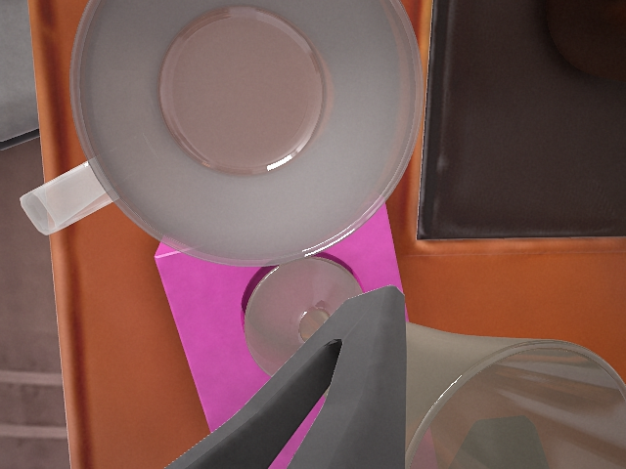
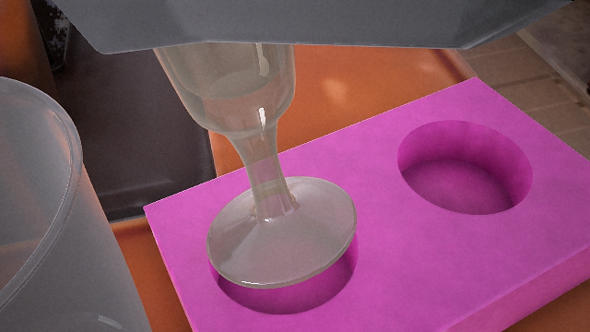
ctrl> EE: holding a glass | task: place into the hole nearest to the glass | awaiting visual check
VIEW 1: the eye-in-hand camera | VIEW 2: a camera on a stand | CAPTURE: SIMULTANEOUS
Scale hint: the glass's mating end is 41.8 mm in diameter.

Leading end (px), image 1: [306, 320]
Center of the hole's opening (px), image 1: [304, 311]
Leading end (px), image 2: [281, 229]
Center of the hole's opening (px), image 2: [283, 245]
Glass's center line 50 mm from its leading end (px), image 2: [227, 62]
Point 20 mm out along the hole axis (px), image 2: [279, 200]
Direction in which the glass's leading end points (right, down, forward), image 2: [0.22, 0.80, 0.56]
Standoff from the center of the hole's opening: 0.81 cm
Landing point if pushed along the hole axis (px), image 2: [282, 246]
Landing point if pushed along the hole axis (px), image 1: [303, 310]
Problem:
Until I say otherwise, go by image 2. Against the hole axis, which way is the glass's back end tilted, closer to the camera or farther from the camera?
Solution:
Farther
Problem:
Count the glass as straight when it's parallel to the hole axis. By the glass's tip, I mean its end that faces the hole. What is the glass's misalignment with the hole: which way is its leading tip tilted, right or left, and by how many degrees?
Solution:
Right, 11 degrees
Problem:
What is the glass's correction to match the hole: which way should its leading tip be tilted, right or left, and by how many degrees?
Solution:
Left, 11 degrees
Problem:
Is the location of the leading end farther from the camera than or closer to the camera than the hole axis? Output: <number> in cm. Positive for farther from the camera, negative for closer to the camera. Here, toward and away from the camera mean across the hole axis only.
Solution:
-0.04
